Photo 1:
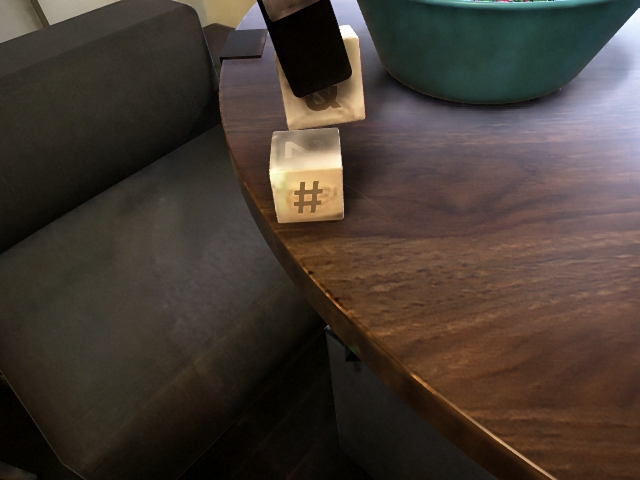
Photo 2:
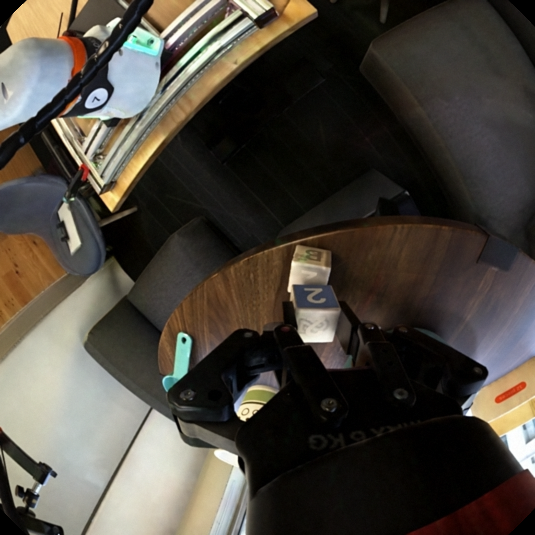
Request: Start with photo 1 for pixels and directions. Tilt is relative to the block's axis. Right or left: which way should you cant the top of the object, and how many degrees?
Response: Right, 3.8 degrees

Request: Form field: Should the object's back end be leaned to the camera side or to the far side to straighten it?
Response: The back end should be leaned 13.1° to the camera side.

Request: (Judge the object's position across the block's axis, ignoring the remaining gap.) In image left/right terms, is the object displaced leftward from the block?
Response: No

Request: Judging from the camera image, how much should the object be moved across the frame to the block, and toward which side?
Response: 9.1 mm toward the left

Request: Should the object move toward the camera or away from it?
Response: toward

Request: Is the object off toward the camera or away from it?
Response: away

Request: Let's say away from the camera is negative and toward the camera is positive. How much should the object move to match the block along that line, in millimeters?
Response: +3.2 mm
